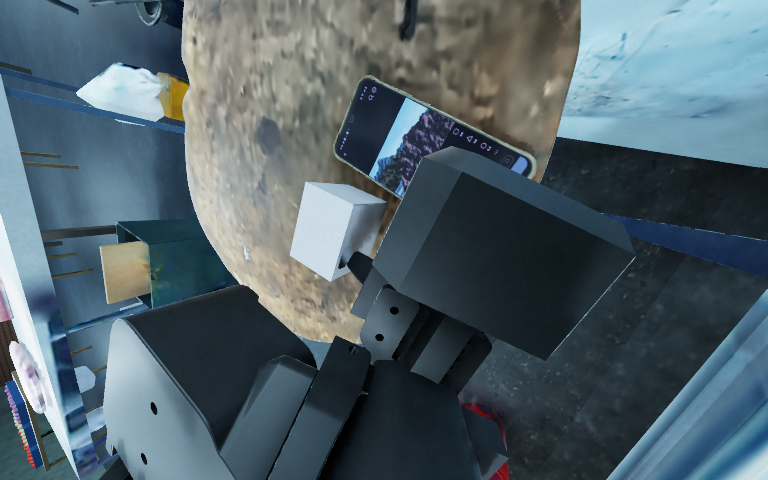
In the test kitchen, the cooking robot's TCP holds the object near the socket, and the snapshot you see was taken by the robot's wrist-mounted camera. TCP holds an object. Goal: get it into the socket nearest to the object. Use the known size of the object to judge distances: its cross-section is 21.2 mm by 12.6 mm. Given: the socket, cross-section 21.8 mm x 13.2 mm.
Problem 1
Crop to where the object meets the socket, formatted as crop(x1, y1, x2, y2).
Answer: crop(330, 190, 430, 290)
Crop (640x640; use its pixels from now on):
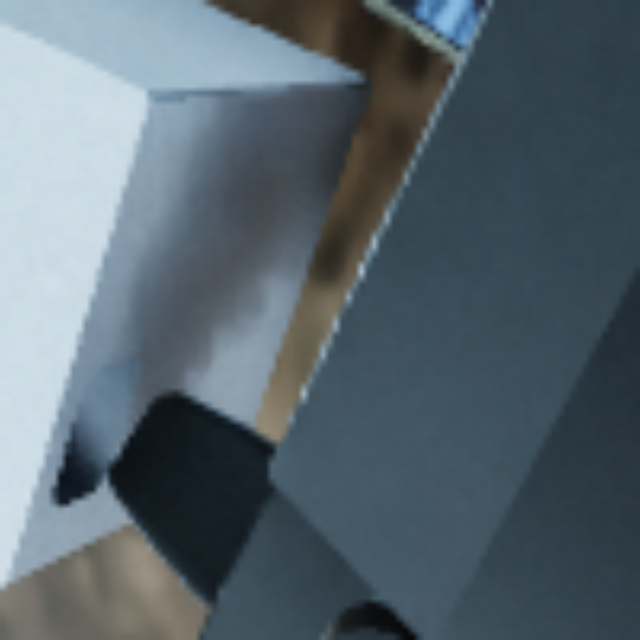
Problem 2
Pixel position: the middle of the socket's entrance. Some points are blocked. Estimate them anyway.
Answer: (98, 430)
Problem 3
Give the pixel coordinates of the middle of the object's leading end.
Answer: (140, 435)
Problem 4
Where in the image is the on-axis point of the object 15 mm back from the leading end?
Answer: (217, 500)
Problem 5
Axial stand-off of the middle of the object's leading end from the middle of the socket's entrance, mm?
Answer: 5 mm
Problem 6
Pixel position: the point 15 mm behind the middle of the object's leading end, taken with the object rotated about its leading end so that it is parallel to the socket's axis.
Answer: (233, 489)
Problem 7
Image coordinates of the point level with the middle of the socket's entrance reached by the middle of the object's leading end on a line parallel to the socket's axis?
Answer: (109, 418)
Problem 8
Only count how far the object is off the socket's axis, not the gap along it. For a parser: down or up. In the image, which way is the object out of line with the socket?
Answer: up
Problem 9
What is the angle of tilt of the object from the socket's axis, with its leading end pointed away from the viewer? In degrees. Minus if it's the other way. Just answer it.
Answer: 8
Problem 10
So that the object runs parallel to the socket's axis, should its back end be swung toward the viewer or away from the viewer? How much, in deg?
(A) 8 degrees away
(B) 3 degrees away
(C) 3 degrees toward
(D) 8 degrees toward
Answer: A
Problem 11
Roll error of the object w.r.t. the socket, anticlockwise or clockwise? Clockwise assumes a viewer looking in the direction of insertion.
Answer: Clockwise
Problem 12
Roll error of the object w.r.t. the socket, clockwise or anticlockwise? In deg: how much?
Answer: 21 degrees clockwise
